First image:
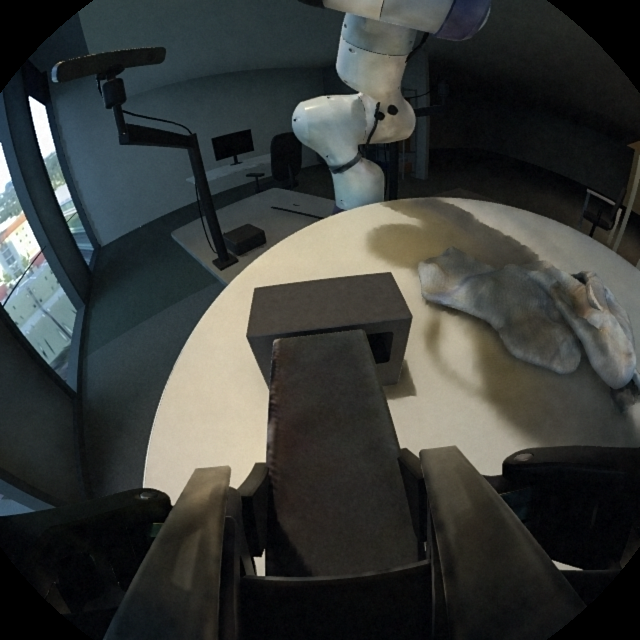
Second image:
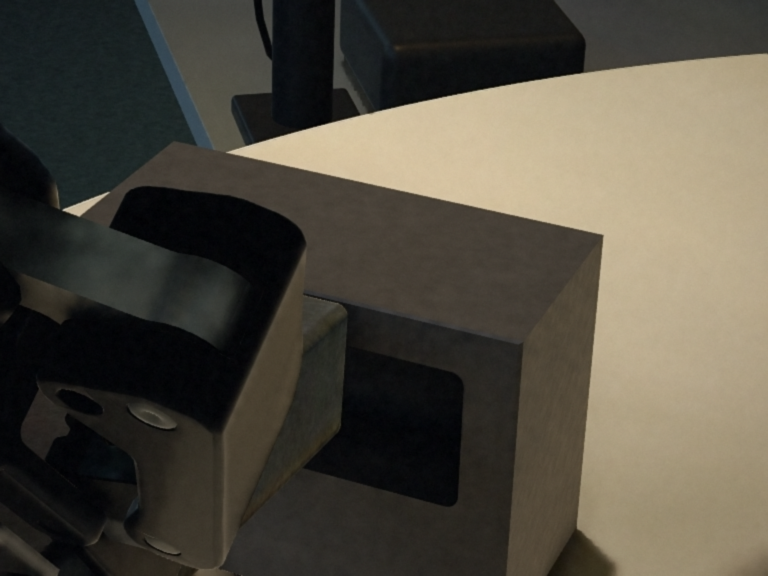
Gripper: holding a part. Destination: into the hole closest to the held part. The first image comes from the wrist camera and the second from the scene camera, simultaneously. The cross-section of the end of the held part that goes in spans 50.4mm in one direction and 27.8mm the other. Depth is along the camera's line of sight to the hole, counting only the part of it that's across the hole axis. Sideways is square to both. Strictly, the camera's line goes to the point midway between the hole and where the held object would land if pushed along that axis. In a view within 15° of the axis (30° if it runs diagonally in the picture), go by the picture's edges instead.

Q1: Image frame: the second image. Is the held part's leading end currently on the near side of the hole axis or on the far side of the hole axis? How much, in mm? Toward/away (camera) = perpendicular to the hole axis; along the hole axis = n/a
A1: near side, 2.6 mm
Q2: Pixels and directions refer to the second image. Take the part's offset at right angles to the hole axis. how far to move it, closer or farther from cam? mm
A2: farther, 2.6 mm
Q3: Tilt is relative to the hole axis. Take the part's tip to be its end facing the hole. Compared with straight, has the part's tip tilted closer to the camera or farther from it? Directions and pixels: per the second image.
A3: Farther from the camera.
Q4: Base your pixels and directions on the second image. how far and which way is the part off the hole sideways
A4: 24.3 mm left
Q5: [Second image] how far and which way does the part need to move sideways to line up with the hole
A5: 24.3 mm right
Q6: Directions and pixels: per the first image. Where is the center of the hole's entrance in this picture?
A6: x=350, y=352
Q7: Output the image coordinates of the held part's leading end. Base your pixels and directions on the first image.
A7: x=321, y=350
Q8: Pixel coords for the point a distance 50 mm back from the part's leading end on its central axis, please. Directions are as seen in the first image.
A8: x=329, y=426
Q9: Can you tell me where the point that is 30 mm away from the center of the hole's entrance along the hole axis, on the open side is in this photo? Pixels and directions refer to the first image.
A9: x=358, y=392
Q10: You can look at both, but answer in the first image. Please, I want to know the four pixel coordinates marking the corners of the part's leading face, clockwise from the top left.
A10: x=273, y=338, x=364, y=326, x=363, y=361, x=282, y=371
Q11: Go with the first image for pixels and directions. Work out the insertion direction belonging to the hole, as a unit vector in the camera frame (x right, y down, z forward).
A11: [-0.08, -0.68, 0.73]
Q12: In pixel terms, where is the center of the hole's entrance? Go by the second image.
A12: x=333, y=409
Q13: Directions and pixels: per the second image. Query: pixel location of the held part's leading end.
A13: x=229, y=338
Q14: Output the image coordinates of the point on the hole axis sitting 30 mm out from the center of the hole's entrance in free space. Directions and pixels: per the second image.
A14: x=266, y=487
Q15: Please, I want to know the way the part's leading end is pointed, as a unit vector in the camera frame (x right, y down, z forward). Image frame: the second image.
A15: [0.38, -0.33, 0.86]
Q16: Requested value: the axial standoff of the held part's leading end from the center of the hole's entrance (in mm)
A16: 8.7 mm
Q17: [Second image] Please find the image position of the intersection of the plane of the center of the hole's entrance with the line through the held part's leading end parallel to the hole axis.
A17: x=250, y=318
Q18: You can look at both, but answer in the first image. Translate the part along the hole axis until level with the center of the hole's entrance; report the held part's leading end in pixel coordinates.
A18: x=319, y=339
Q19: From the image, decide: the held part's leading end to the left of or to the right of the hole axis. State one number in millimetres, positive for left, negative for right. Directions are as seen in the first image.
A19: +17.4
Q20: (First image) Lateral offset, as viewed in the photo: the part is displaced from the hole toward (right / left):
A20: Left
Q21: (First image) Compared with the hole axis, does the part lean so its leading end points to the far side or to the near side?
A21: far side
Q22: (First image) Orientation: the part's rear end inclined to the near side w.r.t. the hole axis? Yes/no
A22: yes
